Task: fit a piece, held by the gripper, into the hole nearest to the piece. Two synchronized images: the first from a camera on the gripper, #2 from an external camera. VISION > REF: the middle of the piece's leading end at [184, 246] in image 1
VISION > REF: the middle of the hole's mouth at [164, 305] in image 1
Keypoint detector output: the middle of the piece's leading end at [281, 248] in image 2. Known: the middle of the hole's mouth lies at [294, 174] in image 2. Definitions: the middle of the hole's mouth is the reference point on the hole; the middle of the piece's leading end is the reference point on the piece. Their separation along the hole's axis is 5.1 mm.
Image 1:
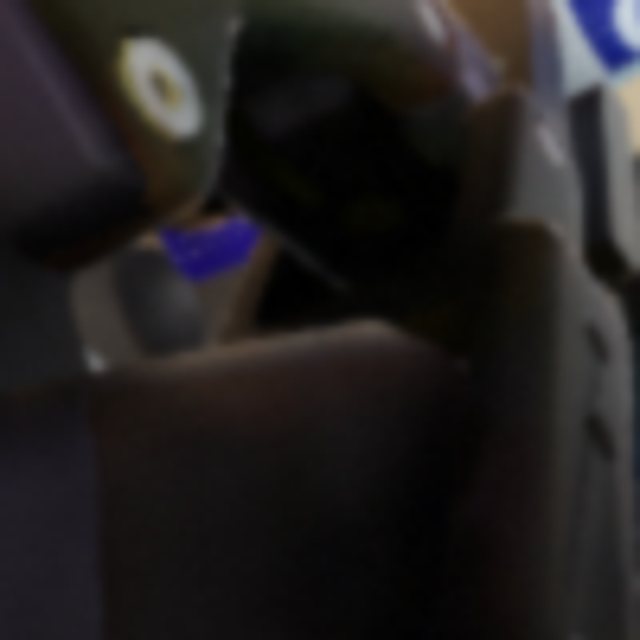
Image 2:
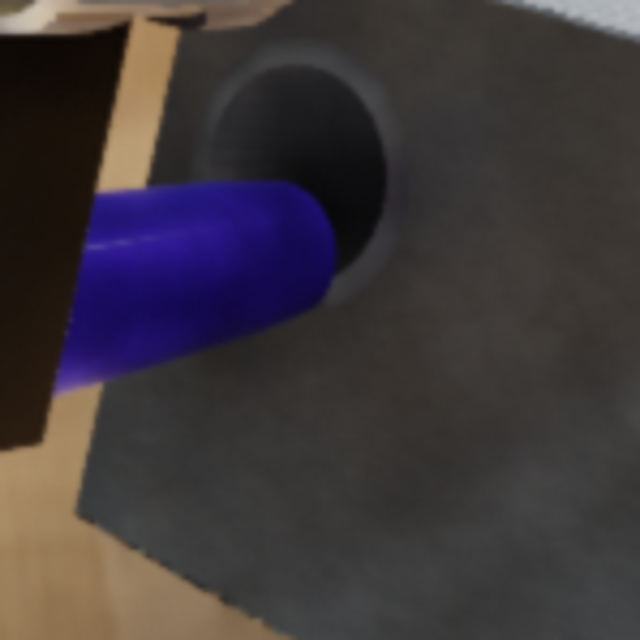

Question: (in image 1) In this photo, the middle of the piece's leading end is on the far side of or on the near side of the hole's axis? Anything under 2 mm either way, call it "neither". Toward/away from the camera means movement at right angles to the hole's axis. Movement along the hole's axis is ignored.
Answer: neither

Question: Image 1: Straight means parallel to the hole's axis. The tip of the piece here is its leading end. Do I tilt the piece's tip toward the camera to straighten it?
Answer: No.

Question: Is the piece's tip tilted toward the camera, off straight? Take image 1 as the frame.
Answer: Yes.

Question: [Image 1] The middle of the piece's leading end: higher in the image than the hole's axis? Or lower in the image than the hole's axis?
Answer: higher

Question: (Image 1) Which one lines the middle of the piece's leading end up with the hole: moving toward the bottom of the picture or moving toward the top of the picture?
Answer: down

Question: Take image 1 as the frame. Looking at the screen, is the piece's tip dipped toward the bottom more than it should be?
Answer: Yes

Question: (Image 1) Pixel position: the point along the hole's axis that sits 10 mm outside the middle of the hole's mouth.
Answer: [230, 274]

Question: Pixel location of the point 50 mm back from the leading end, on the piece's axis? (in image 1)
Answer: [540, 55]

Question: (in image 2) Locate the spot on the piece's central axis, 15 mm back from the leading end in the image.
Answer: [133, 278]

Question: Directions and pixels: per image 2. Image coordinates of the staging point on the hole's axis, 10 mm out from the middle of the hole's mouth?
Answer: [205, 178]

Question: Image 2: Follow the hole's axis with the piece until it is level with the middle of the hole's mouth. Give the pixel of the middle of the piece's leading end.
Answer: [325, 245]

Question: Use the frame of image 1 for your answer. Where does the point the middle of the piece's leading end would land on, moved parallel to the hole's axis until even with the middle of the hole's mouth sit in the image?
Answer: [152, 262]

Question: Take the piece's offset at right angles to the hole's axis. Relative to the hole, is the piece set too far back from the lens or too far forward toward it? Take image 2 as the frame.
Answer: Too far forward toward the lens, 2.3 mm.

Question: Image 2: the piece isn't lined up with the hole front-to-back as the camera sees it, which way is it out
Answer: forward, toward the camera
